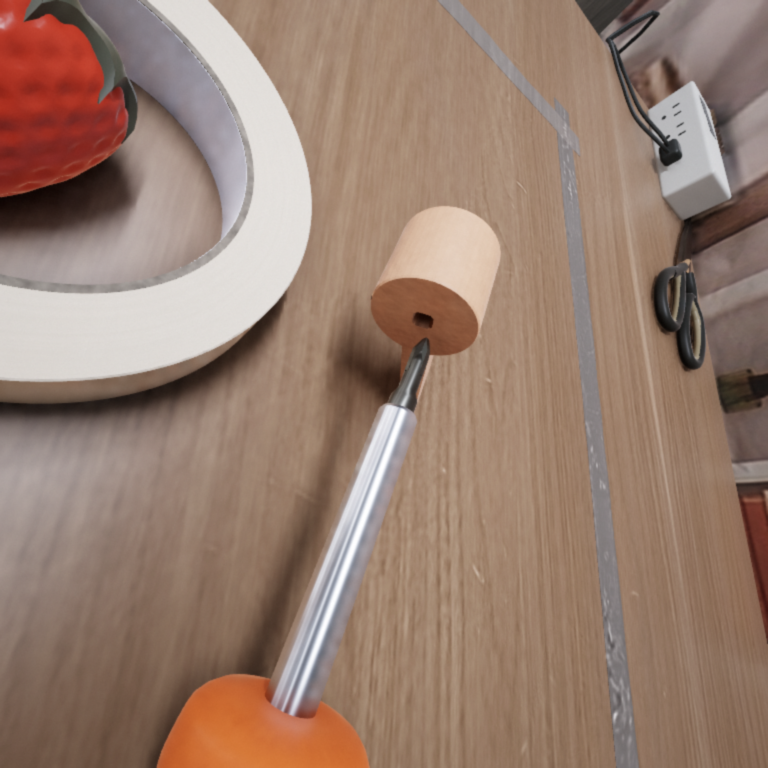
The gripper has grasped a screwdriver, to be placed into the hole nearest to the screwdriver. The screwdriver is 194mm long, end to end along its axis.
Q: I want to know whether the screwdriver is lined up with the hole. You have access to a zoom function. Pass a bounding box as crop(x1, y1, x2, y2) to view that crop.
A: crop(310, 250, 540, 480)
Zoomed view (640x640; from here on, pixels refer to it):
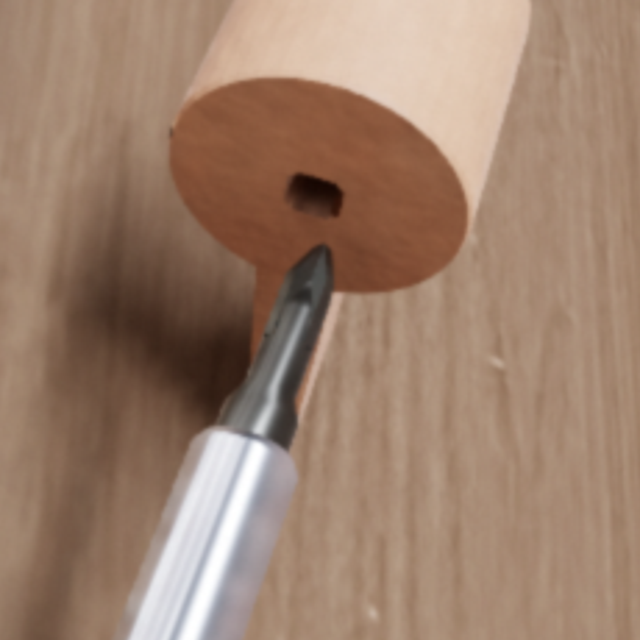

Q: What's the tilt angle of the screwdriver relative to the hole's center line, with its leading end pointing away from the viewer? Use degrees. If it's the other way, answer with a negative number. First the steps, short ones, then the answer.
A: If it were straight, the screwdriver would be seen about 53° from end-on
It's seen about 57° from end-on
Its back end leans 57 - 53 = 4° away from the viewer, so its leading end points toward the viewer
So: -4

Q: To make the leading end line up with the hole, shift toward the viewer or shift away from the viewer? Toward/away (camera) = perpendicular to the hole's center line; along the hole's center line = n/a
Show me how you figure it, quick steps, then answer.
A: Leading end at [323, 247], hole at [313, 196]
Gap along the axis ≈ 7.1 mm
Pushed straight in, it lands at [347, 184]
Its miss has a component of 23.5 px toward the viewer
Scale that way ≈ 7.5 px/mm
Offset = 23.5 / 7.5 = 3.1 mm
So: away

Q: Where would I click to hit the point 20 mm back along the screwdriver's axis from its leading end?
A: [242, 461]

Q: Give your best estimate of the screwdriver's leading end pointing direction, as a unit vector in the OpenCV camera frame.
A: [0.35, -0.84, 0.41]

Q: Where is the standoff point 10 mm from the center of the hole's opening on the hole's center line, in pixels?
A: [279, 285]

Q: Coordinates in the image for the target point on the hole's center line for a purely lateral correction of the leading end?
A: [289, 258]

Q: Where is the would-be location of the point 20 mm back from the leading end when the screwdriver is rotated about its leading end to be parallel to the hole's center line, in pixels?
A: [247, 455]

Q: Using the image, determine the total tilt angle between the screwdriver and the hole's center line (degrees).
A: 4°
